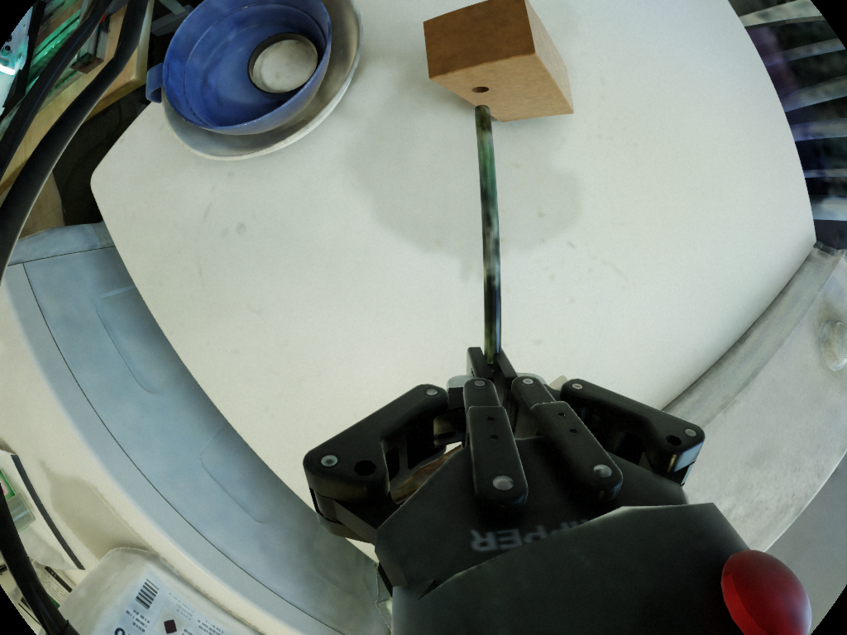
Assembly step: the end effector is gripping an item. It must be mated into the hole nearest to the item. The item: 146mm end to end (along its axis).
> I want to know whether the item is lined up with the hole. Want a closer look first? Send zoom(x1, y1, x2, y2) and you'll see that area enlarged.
zoom(430, 70, 540, 180)
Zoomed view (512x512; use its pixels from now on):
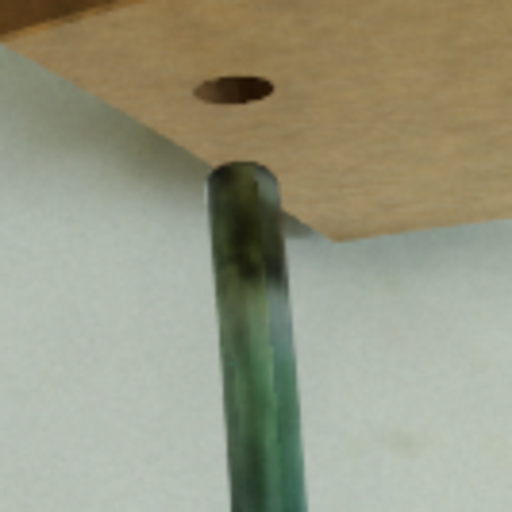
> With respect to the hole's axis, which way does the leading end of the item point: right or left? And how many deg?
right, 1 deg
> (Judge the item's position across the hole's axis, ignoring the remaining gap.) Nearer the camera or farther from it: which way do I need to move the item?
Nearer the camera.
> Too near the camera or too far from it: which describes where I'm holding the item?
Too far from it.
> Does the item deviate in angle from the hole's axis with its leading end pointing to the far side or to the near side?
far side
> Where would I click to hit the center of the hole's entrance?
(233, 90)
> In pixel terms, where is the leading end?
(240, 174)
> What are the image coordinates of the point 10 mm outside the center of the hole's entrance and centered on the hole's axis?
(243, 168)
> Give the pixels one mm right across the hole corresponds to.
8.9
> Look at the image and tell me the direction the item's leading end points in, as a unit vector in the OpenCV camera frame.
[-0.02, -1.00, -0.06]
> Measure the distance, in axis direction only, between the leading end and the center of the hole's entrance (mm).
10.0 mm
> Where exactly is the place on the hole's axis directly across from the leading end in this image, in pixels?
(243, 168)
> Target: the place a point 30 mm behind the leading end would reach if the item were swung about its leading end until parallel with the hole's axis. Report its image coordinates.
(266, 422)
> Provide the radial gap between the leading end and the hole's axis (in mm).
1.9 mm
